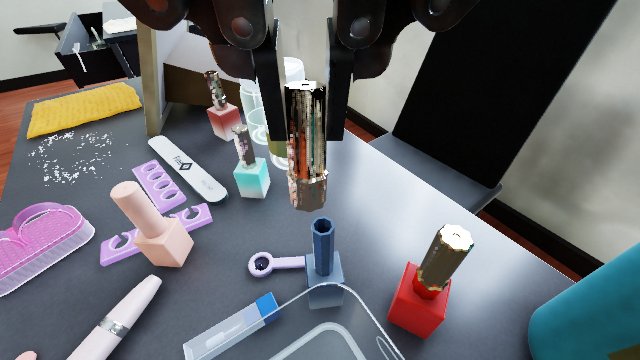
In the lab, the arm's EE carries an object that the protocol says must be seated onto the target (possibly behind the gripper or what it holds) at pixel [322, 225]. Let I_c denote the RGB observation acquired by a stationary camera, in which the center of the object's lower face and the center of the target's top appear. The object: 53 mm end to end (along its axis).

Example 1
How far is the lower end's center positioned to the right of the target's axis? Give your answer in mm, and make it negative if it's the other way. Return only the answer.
-6.8
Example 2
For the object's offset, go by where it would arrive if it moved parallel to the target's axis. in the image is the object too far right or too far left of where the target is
too far left
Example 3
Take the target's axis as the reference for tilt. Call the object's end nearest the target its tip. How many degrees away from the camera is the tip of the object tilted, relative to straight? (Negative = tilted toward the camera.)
-11°
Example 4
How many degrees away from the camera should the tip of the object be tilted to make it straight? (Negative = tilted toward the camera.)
11°
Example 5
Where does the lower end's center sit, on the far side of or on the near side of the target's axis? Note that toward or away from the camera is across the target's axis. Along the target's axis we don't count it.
near side
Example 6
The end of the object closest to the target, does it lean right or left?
It leans left.
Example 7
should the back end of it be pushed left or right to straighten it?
left
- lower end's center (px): (308, 200)
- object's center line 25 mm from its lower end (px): (307, 153)
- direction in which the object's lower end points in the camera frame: [0.00, 0.84, 0.54]
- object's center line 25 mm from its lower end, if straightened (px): (305, 160)
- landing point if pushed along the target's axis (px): (311, 233)
